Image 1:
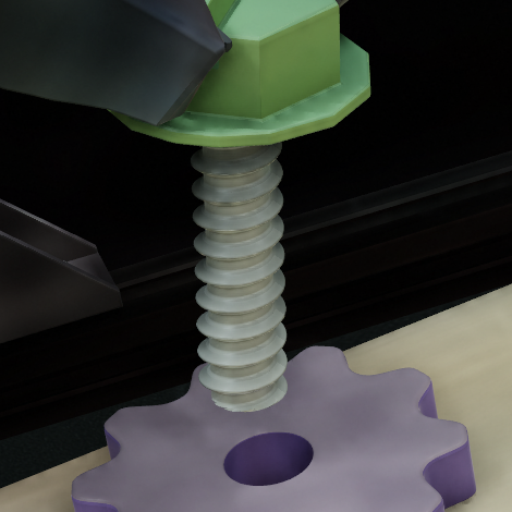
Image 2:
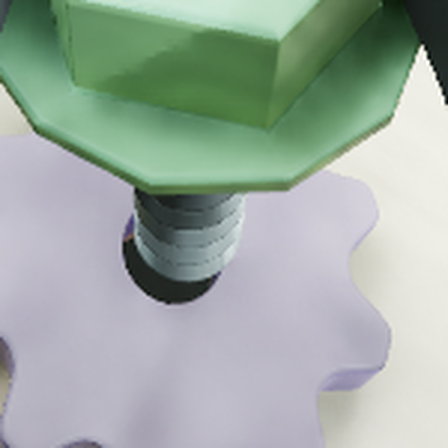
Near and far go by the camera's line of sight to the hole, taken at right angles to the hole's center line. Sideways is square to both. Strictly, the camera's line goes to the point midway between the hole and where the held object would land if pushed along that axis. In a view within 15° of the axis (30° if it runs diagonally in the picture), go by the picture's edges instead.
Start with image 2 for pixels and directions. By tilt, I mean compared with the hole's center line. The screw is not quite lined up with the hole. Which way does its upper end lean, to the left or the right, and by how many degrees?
To the left, 8.3°
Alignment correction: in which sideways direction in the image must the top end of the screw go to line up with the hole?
Right
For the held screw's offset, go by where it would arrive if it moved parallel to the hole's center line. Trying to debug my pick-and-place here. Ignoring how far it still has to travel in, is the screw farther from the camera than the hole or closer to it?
Closer
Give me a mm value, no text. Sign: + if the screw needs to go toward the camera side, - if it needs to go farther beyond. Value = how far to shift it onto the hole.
-1.6
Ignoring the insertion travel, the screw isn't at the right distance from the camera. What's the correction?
Move it farther from the camera.
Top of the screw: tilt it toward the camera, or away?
Toward
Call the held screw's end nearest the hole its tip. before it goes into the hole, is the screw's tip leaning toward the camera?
yes
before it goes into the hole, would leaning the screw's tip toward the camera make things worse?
yes
